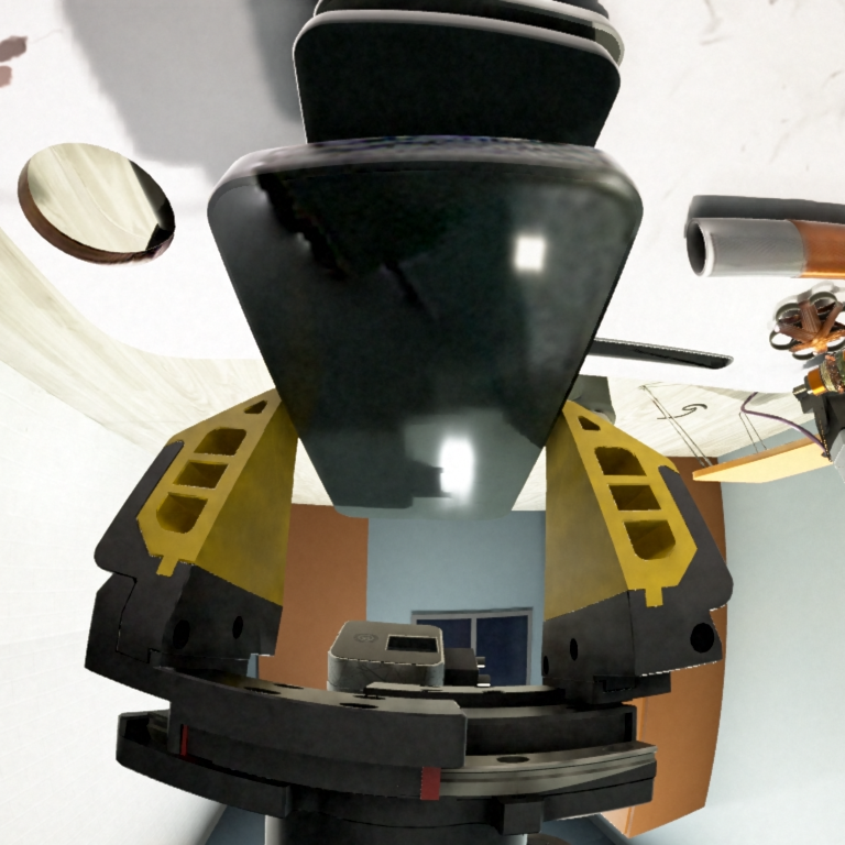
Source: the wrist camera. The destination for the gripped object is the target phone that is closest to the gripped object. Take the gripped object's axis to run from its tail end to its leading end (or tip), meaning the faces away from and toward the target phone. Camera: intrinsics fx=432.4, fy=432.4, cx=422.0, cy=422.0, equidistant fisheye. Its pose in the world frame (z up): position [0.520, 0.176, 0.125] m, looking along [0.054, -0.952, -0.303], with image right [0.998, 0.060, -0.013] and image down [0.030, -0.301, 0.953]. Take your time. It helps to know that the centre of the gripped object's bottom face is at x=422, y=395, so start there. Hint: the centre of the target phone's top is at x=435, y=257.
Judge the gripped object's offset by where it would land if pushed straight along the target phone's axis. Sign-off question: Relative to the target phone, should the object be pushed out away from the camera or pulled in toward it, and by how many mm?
In toward the camera, 4 mm
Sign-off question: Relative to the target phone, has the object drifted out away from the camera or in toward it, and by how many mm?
Out away from the camera, 4 mm
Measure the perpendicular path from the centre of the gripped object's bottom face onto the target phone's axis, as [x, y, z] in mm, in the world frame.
[3.4, 4.5, 0.0]
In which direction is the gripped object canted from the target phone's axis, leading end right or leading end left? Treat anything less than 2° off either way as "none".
none
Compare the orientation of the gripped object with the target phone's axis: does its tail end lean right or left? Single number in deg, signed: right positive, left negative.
-1
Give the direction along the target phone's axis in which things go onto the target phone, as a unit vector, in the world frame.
[0.00, 0.00, -1.00]
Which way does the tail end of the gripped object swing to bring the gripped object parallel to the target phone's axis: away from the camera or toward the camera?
away
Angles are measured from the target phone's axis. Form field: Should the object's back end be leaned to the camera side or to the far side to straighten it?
The back end should be leaned 14° to the far side.
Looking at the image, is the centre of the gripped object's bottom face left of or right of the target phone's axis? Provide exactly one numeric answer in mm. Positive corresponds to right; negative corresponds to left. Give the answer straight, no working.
-4
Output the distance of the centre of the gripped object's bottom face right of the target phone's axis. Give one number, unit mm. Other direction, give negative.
-4
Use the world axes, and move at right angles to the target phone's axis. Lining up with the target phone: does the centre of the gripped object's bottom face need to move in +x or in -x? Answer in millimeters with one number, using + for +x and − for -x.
3
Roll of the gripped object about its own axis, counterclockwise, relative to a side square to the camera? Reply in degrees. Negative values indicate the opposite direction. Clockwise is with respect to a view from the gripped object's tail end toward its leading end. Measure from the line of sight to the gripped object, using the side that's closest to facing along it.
1
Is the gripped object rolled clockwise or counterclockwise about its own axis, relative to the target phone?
counterclockwise
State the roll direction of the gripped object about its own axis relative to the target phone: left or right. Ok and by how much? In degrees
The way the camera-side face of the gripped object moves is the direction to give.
left, 4°
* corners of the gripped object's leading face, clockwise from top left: x=216, y=147, x=634, y=152, x=505, y=497, x=340, y=492
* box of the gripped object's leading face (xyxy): [216, 147, 634, 497]
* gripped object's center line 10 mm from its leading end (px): x=421, y=425
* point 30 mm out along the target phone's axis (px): x=436, y=335
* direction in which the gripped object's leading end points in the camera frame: [0.03, -0.85, 0.52]
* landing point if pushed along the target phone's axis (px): x=424, y=265
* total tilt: 14°
